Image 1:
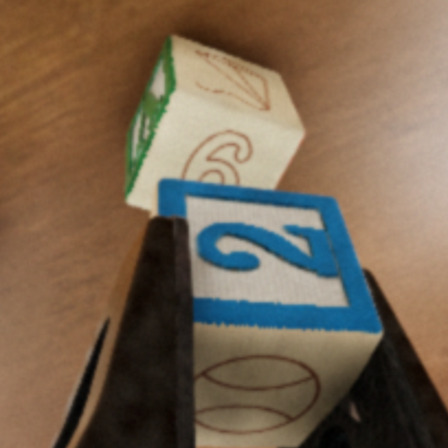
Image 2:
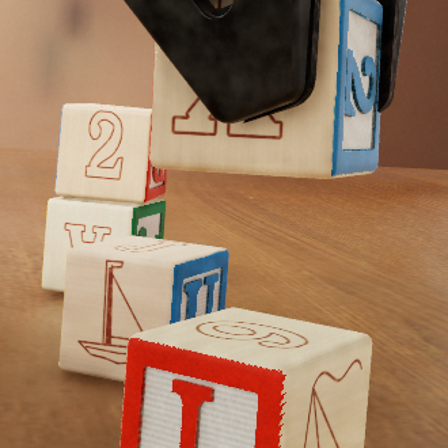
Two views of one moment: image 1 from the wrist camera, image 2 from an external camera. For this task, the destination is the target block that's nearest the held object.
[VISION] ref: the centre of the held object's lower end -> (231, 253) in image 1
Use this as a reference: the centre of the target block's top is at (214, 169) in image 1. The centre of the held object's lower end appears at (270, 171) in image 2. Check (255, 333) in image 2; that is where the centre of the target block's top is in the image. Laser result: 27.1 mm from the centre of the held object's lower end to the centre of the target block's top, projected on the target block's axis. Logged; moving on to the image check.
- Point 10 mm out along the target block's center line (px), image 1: (219, 197)
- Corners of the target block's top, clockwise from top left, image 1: (173, 85), (309, 132), (248, 240), (122, 205)
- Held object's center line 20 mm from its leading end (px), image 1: (243, 342)
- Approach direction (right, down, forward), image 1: [-0.13, -0.53, 0.84]
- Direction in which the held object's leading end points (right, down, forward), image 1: [-0.10, -0.56, 0.82]
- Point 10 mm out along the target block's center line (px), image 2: (260, 273)
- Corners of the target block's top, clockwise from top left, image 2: (124, 333), (231, 304), (375, 333), (286, 370)
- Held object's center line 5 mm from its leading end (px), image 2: (271, 141)
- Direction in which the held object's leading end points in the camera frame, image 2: [-0.05, 1.00, -0.01]
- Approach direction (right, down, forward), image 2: [-0.08, 1.00, 0.02]
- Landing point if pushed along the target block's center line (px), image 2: (257, 334)
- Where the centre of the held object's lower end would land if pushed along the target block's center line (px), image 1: (215, 168)
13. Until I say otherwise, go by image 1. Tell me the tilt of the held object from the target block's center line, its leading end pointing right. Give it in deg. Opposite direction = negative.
+2
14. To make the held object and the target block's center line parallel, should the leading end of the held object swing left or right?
Left
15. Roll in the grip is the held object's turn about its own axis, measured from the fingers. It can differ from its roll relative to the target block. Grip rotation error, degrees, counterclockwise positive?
+12°
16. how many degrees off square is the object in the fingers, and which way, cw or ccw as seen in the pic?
12° ccw
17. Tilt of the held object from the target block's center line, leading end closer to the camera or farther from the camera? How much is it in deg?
2 deg closer
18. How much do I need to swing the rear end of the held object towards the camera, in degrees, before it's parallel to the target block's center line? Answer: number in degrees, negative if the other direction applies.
+2
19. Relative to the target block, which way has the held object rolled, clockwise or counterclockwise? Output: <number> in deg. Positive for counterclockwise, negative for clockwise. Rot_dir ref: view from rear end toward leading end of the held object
+13
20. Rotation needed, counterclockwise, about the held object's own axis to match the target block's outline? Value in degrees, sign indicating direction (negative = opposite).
-13
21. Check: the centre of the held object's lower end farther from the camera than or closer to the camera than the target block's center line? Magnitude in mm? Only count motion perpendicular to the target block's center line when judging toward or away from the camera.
0.3 mm closer
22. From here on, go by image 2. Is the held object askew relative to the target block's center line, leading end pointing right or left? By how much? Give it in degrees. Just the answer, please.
2 deg right
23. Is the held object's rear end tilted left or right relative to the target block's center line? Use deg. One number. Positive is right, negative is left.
-2
